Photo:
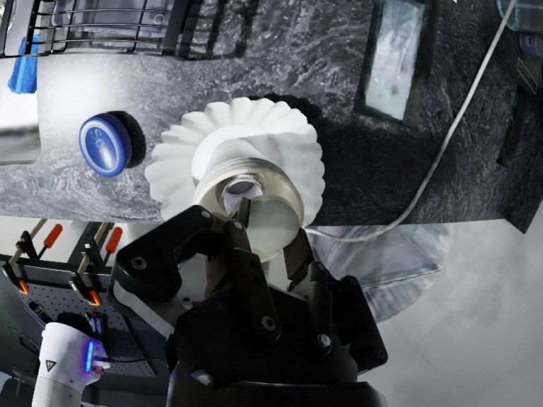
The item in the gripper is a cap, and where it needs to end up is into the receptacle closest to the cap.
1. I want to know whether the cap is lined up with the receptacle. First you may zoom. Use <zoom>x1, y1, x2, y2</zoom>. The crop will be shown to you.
<zoom>180, 50, 420, 290</zoom>
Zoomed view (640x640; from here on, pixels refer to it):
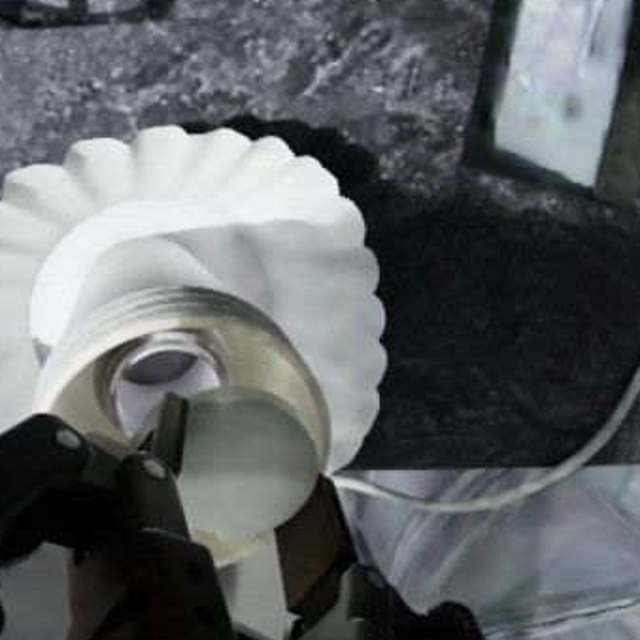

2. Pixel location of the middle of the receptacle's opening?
(184, 462)

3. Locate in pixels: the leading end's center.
(234, 456)

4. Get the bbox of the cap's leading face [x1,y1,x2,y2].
[153, 384, 315, 519]

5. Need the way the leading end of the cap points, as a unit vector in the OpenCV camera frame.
[-0.02, -0.50, 0.87]

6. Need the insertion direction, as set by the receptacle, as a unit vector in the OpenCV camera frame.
[-0.22, -0.50, 0.84]

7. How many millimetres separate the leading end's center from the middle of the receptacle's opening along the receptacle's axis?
6.6 mm

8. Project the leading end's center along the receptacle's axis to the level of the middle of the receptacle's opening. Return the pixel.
(229, 443)

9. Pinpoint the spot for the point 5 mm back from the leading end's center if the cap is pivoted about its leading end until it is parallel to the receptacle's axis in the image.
(238, 467)

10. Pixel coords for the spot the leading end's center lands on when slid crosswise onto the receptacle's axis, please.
(188, 476)

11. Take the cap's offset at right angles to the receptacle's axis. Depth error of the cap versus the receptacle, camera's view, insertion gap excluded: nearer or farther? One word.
nearer

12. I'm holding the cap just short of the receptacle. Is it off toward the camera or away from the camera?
It's off toward the camera.

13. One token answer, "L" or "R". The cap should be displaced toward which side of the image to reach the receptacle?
L

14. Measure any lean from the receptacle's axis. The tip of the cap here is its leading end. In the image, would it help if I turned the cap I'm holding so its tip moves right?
No

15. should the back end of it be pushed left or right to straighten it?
right

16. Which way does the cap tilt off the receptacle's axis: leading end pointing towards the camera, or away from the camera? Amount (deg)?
3° away

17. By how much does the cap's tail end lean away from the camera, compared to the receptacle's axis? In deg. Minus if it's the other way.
-3
